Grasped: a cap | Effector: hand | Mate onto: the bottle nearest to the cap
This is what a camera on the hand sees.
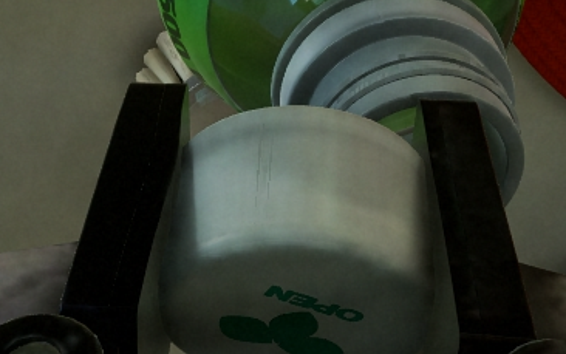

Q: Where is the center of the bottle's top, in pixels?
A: [422, 177]
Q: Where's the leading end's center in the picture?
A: [299, 187]
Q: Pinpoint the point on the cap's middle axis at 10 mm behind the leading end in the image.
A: [297, 262]
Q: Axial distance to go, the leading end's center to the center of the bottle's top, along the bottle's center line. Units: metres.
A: 0.0058 m
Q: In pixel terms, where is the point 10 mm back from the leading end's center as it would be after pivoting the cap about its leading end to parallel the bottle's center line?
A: [311, 248]
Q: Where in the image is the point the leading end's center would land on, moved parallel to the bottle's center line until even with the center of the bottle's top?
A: [293, 155]
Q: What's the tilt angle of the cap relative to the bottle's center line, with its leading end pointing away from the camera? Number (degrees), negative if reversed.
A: -11
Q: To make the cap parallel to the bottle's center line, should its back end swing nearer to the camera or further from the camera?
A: Nearer
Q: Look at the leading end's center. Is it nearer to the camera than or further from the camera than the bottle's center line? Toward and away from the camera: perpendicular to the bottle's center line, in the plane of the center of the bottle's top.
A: Nearer
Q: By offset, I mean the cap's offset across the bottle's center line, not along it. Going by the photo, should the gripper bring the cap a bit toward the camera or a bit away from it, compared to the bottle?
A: A bit away from the camera, 8.3 mm.
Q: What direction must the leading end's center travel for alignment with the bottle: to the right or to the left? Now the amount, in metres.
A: 0.0142 m right
